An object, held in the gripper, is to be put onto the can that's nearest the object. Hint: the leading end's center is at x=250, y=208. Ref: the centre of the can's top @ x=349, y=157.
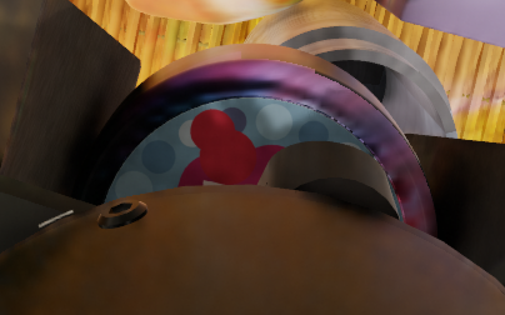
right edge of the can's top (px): x=458, y=135
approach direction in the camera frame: [0.01, -0.12, 0.99]
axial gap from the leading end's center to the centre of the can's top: 31.1 mm
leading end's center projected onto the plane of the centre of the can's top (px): x=250, y=152
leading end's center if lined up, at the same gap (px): x=372, y=214
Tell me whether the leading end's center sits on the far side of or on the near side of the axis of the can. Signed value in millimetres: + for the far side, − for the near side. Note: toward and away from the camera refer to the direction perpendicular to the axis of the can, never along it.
-4.7
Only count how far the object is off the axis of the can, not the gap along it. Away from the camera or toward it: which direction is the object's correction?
Away from the camera.
